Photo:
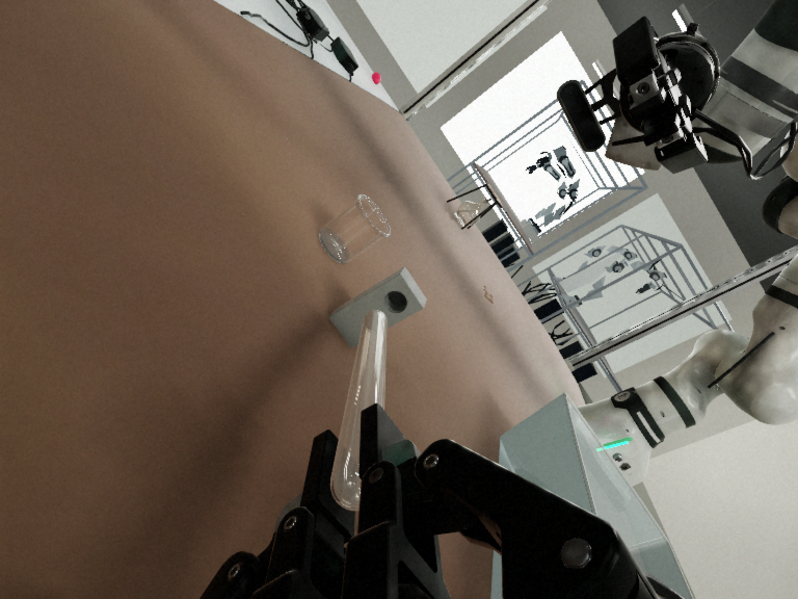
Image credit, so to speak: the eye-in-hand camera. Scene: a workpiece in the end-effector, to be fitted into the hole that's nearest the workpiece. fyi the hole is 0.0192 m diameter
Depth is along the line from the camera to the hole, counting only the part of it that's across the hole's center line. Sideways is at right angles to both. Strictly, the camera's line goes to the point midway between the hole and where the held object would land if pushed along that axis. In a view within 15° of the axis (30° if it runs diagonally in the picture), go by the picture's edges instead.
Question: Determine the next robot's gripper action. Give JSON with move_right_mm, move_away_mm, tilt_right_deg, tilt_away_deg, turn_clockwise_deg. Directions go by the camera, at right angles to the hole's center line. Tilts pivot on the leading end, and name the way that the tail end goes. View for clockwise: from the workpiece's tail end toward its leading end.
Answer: {"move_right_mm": 6.5, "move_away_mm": -7.1, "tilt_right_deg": -8, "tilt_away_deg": 10, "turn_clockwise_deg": 0}
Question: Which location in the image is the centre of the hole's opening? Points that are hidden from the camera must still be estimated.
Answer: (395, 302)
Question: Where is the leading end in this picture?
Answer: (375, 321)
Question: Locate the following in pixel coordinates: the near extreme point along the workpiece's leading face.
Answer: (380, 310)
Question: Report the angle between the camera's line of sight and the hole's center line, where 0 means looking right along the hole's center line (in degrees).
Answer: 24
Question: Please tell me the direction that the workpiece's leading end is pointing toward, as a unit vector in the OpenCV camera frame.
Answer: [-0.02, -0.28, 0.96]
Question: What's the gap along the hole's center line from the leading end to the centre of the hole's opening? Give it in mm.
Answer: 32.2 mm
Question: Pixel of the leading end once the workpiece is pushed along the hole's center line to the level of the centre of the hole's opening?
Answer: (384, 305)
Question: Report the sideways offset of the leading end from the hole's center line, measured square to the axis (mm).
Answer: 9.6
